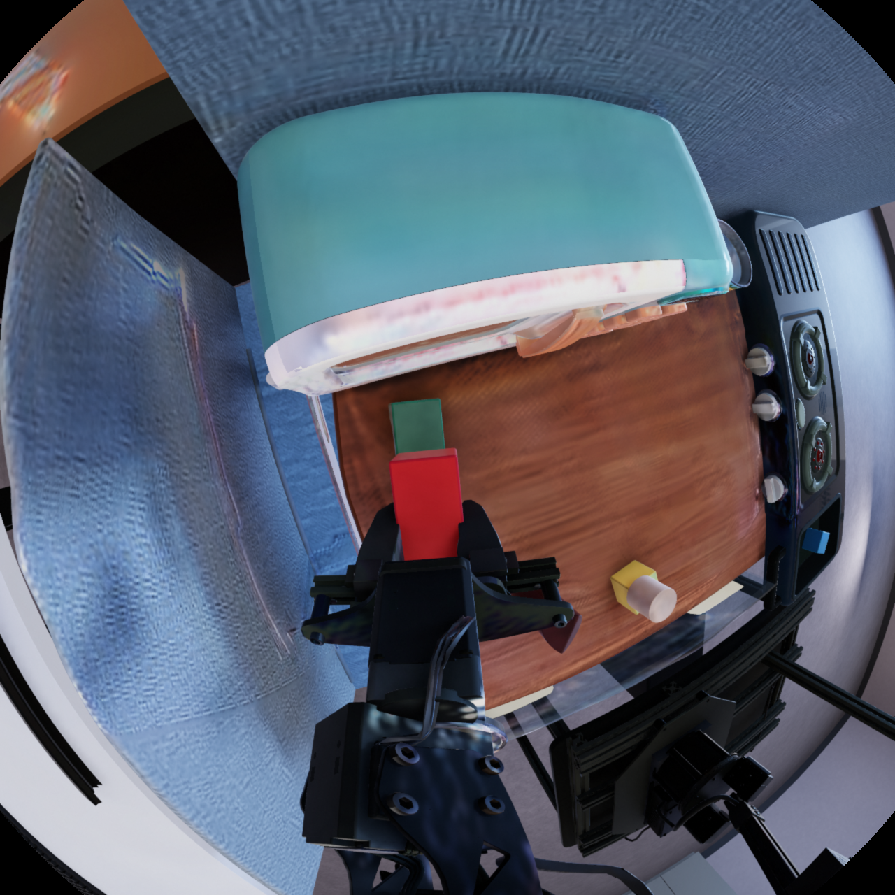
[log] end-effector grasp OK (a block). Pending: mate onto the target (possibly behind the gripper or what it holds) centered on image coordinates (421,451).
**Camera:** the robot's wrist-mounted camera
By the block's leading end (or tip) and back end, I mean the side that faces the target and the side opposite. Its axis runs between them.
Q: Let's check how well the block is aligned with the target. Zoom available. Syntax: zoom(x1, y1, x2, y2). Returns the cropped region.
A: zoom(280, 340, 580, 640)
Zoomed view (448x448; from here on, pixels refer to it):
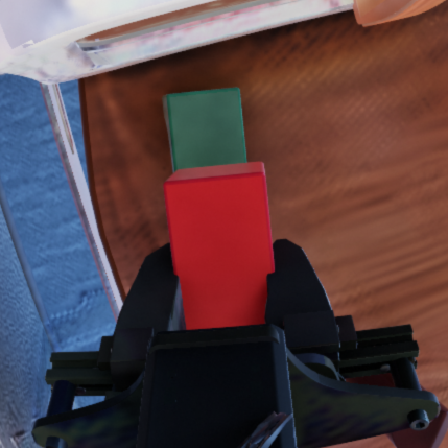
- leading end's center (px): (228, 251)
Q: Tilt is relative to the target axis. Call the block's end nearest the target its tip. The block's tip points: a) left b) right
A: b
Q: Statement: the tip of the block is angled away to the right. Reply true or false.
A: true
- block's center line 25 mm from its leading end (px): (225, 273)
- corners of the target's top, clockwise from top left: (165, 93), (240, 86), (255, 235), (182, 246)
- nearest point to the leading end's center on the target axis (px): (228, 177)
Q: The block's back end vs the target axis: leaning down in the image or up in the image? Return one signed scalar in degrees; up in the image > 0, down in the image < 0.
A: -1
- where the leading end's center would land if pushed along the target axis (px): (211, 229)
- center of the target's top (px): (211, 166)
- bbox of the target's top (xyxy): [165, 86, 255, 246]
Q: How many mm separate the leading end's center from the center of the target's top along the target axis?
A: Can't tell exactly from nearly end-on: roughly 34 to 59 mm. A side view would settle it.
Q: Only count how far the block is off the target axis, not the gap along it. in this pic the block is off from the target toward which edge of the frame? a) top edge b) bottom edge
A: b
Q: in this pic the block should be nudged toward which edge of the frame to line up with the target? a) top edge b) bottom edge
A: a
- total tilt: 12 deg
